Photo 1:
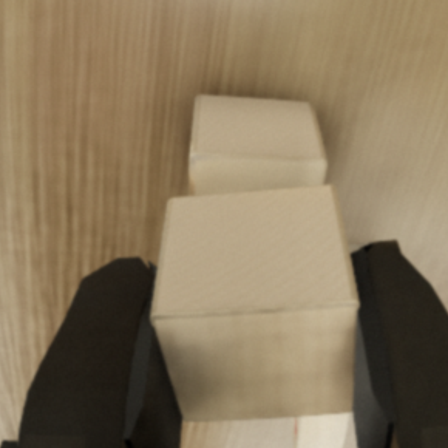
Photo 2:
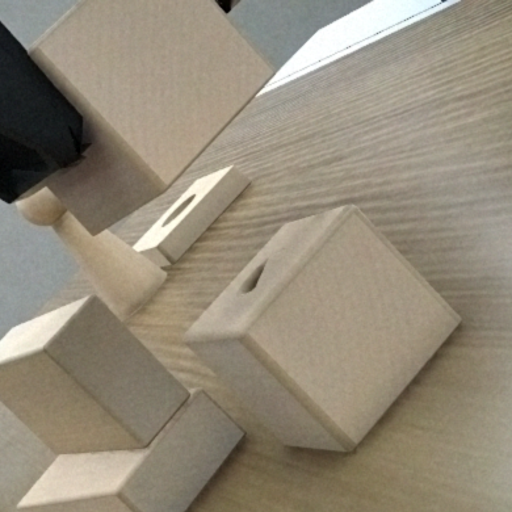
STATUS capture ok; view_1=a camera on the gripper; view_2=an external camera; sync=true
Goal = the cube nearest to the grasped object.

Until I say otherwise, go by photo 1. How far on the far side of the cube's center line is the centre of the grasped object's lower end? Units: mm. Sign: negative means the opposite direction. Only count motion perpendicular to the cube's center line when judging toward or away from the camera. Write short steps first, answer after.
Photo 1: leading end at (258, 251), cube at (254, 210)
Photo 2: leading end at (183, 157), cube at (262, 272)
Let g be the gap along the axis, d the offset away from photo 1's camera, and s the offset to the right in photo 1
s ≈ 0.4 mm
In photo 1 it looks 8.2 mm out along the axis: 0.61 g + 0.79 d = 8.2
In photo 2 it looks 22.9 mm out along the axis: 0.98 g + 0.19 d - 0.09 s = 22.9
Solving: g = 25.2 mm, d = -9.0 mm
=> -9.0

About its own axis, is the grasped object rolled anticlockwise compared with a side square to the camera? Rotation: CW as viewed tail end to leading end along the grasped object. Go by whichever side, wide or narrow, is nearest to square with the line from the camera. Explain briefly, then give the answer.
Across its leading end, its midline runs from (180, 257) to (337, 245)
Square to the camera, that would run from (179, 254) to (337, 248)
So it's rolled about 3° anticlockwise
=> yes

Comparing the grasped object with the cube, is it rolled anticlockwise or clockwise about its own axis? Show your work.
Across its leading end, its midline runs from (180, 257) to (337, 245)
Matched to the cube, that would run from (179, 247) to (336, 255)
So it's rolled about 10° anticlockwise
=> anticlockwise
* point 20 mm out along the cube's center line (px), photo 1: (257, 268)
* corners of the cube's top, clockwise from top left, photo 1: (189, 154), (330, 161), (311, 259), (186, 254)
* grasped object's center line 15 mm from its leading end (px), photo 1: (260, 307)
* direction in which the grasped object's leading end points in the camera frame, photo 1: [0.00, -0.58, 0.81]
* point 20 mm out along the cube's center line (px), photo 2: (184, 191)
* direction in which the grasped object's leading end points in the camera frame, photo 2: [0.68, 0.71, 0.17]
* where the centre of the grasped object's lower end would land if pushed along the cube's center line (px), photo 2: (285, 264)
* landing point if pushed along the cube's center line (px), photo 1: (254, 178)

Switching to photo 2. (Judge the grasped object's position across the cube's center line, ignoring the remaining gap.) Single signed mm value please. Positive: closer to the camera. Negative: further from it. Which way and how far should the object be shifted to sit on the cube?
-8.3

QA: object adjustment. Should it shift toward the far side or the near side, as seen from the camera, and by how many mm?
Far side, 8.3 mm

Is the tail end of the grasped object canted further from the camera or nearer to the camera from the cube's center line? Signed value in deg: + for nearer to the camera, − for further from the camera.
0

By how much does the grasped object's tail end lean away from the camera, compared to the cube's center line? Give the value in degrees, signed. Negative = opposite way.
0
